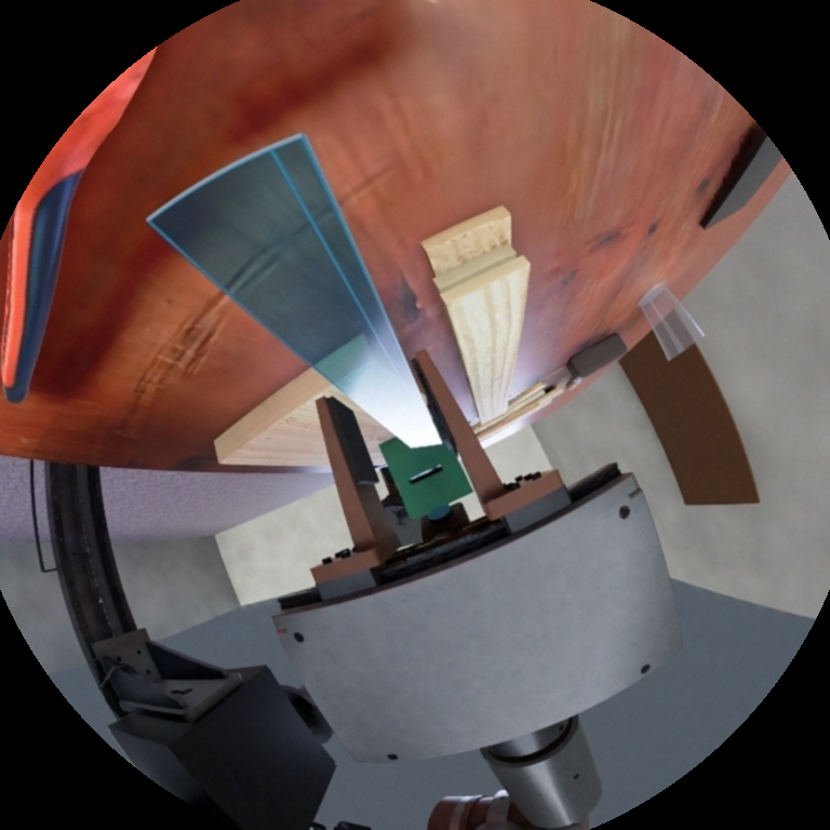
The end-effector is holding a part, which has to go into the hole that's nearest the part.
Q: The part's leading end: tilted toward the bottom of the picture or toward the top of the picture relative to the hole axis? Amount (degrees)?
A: 0°

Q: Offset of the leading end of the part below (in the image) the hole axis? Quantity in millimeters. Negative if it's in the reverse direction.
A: -32

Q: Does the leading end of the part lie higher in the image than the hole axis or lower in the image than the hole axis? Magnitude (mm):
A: Higher, 32 mm

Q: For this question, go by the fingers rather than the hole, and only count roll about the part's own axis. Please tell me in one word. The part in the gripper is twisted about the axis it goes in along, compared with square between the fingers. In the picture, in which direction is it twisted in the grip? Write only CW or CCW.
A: CW

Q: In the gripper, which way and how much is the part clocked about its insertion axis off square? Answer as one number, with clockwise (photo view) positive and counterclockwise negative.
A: 16°

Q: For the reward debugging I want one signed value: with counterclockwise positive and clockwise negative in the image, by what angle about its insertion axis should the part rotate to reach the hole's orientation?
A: 18°
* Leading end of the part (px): [426, 445]
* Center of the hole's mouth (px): [425, 474]
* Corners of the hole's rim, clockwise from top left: [407, 479], [440, 464], [443, 470], [410, 485]
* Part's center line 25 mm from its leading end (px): [423, 441]
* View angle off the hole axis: 7°
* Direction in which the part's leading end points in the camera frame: [0.14, 0.22, 0.96]
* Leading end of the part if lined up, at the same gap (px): [424, 474]
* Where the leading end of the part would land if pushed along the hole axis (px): [426, 445]
